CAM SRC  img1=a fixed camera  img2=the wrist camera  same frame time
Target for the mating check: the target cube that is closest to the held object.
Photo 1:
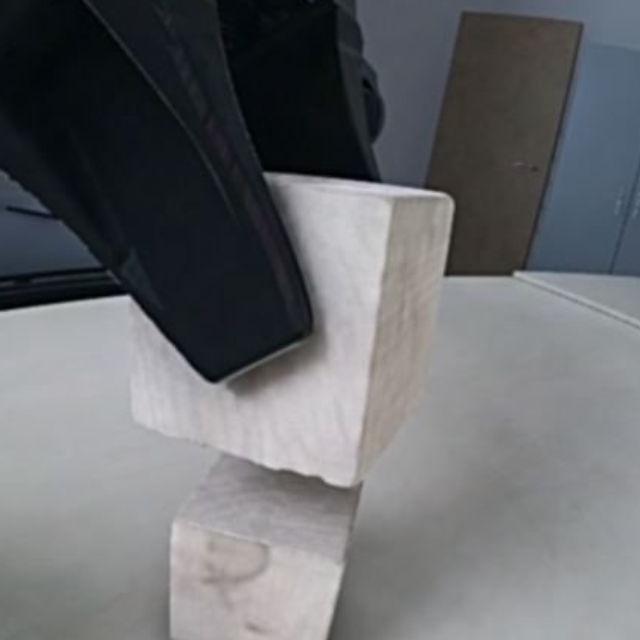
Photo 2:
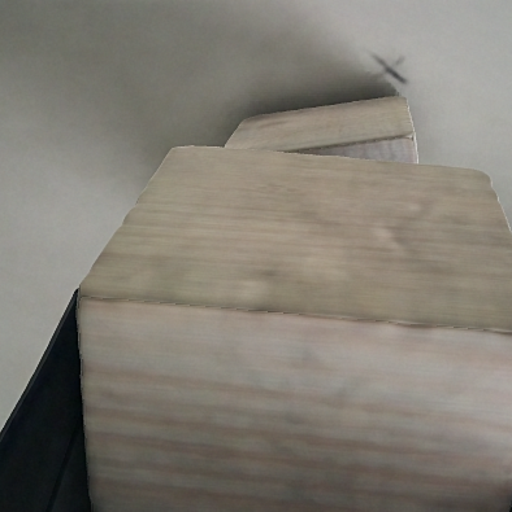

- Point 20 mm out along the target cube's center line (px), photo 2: [321, 284]
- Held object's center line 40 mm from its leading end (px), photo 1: [305, 226]
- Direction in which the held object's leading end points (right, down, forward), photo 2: [0.06, -0.44, 0.90]
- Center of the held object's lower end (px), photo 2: [320, 290]
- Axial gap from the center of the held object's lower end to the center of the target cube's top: 0.0217 m
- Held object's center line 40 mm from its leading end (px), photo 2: [303, 443]
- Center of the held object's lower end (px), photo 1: [289, 411]
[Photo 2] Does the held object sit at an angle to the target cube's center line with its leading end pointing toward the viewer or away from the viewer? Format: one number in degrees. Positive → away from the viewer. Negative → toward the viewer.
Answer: -5
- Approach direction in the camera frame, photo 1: [-0.19, 0.87, 0.46]
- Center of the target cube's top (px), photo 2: [327, 243]
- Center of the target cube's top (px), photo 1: [277, 494]
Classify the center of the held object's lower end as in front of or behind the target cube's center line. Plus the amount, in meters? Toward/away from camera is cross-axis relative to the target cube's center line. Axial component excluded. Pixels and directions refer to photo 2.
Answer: Behind, 0.0003 m
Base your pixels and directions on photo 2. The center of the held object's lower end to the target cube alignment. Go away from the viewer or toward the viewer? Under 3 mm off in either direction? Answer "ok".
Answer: ok
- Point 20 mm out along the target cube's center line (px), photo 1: [289, 418]
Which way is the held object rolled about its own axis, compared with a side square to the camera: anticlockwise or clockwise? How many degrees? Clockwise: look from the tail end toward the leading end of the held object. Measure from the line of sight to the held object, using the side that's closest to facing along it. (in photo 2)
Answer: Anticlockwise, 2°
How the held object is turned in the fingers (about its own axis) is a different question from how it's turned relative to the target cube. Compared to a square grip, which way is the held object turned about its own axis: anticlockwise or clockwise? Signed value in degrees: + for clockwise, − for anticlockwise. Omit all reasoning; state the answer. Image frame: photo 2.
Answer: +1
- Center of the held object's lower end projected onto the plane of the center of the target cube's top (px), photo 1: [276, 493]
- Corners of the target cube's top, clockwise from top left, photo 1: [224, 440], [365, 473], [345, 563], [170, 518]
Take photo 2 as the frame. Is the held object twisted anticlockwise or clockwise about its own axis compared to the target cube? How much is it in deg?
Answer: Clockwise, 13°
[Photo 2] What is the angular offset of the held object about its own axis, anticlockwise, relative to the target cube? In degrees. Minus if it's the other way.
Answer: -13
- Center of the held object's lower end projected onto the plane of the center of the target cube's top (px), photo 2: [326, 244]
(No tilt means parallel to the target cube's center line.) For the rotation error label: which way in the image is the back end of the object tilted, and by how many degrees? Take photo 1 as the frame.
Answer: Left, 5°
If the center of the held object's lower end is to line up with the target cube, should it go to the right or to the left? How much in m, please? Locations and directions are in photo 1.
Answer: Right, 0.0002 m
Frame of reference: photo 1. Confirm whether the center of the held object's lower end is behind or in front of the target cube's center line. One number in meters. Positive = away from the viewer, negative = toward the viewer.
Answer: +0.0002
